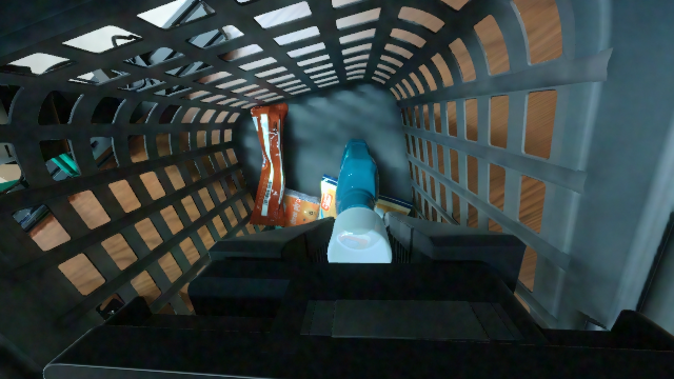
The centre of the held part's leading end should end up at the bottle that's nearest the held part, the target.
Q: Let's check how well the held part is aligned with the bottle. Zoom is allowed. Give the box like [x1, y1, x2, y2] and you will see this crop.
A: [300, 170, 410, 280]
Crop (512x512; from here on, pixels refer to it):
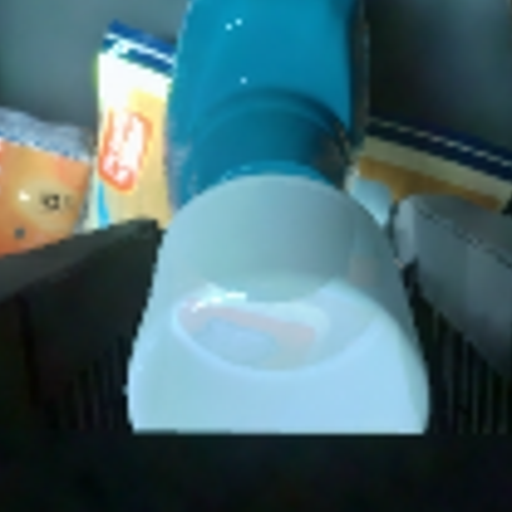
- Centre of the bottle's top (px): (271,237)
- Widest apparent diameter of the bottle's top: 165 px
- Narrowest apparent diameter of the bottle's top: 142 px
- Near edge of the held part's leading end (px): (267,170)
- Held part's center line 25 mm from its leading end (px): (276,401)
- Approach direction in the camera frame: [0.07, -0.37, 0.93]
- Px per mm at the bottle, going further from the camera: 5.6
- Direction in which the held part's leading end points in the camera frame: [0.08, -0.37, 0.93]
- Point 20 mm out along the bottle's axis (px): (275,310)
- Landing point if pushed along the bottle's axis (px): (269,208)
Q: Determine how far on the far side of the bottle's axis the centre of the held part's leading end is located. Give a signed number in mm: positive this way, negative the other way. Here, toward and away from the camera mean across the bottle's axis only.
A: -5.1
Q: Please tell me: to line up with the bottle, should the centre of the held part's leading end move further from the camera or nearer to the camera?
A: Further
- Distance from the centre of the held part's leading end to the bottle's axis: 5.1 mm
